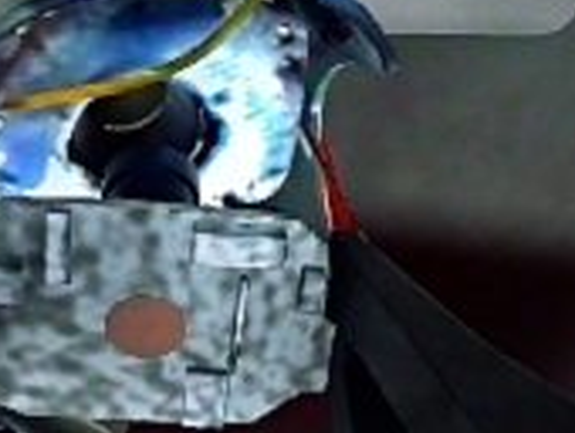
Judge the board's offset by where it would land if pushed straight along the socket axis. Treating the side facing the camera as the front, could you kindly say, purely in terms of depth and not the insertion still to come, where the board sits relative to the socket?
Behind it
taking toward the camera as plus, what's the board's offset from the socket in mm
-1.8 mm
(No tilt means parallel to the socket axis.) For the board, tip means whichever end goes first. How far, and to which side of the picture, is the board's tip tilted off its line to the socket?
11° to the right
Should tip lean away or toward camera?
toward
